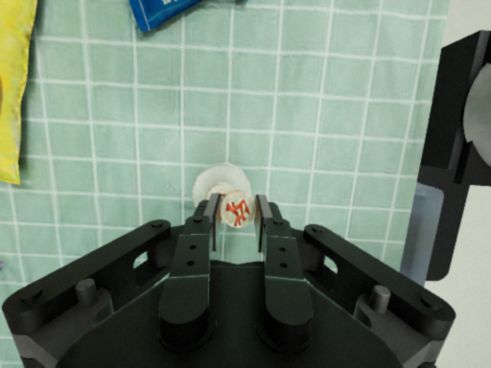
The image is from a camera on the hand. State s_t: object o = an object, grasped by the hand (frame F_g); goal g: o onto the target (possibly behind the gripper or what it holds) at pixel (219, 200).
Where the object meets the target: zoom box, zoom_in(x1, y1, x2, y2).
zoom_in(170, 150, 280, 260)
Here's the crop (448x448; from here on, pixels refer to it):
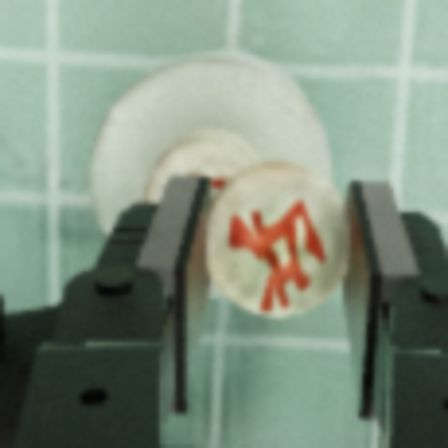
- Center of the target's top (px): (204, 204)
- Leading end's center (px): (278, 229)
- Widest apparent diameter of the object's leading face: 144 px
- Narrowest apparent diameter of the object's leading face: 140 px
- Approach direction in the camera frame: [0.00, -0.19, 0.98]
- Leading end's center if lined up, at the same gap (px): (187, 247)
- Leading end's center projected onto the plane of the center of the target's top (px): (282, 189)
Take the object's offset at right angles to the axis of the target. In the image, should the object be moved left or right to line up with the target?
Left
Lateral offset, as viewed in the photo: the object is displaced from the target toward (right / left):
Right
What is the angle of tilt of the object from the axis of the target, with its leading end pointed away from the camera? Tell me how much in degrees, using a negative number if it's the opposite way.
2
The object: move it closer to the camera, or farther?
Farther
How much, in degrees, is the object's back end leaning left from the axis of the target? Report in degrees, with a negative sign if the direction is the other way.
-1
